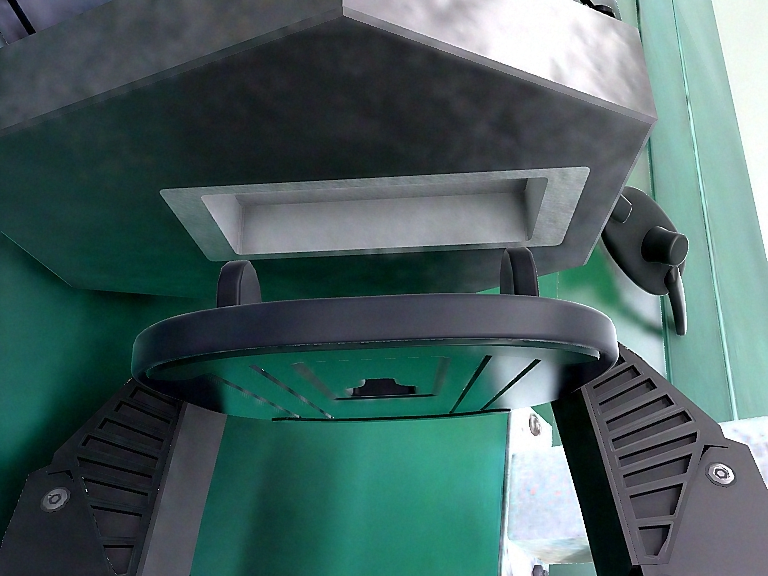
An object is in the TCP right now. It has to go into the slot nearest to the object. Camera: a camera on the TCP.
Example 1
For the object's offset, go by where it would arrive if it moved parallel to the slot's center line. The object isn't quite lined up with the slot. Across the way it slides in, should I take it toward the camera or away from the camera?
toward
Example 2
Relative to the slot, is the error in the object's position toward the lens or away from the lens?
Away from the lens
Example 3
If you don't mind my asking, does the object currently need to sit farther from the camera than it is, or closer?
closer
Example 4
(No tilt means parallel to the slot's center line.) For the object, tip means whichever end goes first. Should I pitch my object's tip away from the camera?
Yes.
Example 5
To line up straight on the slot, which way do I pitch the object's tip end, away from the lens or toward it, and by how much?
Away from the lens, 7.5°
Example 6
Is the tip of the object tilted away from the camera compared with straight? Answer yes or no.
no
